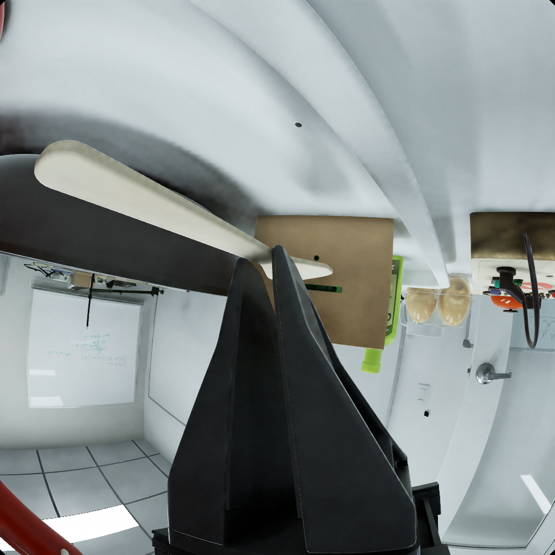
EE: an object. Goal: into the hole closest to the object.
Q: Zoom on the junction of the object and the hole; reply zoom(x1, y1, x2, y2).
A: zoom(180, 150, 350, 320)
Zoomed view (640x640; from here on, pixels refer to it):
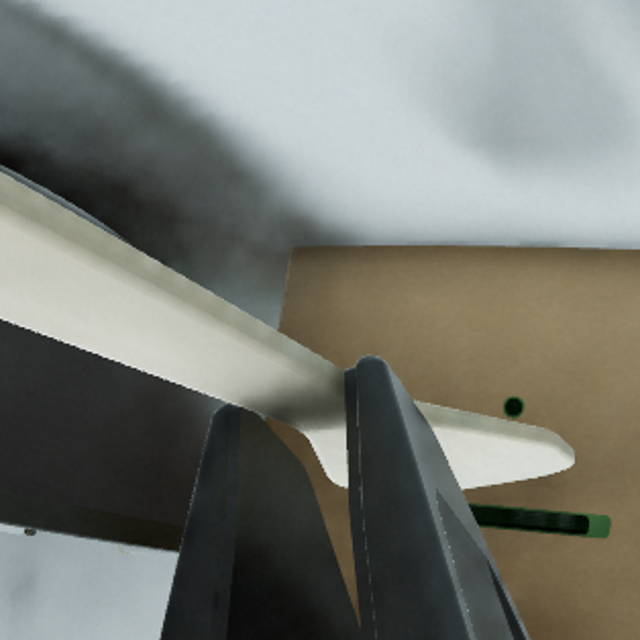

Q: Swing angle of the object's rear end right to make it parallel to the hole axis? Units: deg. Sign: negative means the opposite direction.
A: 0

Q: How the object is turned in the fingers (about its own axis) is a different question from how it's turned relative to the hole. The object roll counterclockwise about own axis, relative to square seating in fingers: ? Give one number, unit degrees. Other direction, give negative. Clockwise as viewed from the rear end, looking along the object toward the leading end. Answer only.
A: -7

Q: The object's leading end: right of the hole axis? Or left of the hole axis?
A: right

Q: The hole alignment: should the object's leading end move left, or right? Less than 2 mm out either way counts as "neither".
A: left

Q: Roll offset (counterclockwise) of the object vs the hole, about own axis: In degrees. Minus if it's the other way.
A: 13

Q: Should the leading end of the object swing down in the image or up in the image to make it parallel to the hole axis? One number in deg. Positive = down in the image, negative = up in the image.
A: 2

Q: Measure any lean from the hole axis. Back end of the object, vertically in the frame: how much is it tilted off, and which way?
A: 2°, down

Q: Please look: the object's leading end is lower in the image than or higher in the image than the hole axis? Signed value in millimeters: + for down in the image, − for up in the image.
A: -2.7

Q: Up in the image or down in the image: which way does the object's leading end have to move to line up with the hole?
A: down

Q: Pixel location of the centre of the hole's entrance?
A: [501, 517]

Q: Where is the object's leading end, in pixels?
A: [484, 478]

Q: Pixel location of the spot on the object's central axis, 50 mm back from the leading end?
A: [358, 419]

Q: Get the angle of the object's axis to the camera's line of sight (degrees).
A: 15 degrees

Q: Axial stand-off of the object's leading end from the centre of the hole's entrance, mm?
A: Hard to tell when looking along the axis: roughly 20 to 37 mm. A side view would help.

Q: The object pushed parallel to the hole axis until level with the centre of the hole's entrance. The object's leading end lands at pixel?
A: [521, 500]
